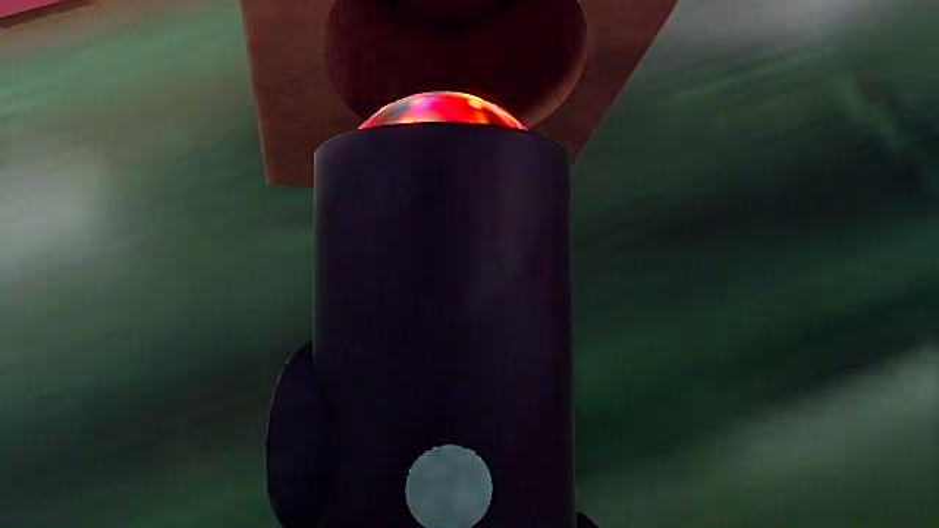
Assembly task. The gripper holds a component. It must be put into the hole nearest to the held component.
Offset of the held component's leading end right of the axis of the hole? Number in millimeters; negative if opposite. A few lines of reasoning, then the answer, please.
Leading end at x=443, y=99, hole at x=456, y=64
Gap along the axis ≈ 8.8 mm
Pushed straight in, it lands at x=441, y=63
Its miss has a component of 14.8 px left
Scale that way ≈ 5.42 px/mm
Offset = 14.8 / 5.42 = 2.7 mm
So: -2.7

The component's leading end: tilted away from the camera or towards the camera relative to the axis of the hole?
Towards

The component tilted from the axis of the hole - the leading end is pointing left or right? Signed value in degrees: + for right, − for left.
2

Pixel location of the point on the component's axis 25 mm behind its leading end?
x=443, y=240

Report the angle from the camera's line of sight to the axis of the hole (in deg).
44

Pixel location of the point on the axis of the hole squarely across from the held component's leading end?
x=458, y=101

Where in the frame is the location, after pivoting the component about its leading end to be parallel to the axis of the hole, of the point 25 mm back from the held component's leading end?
x=447, y=221
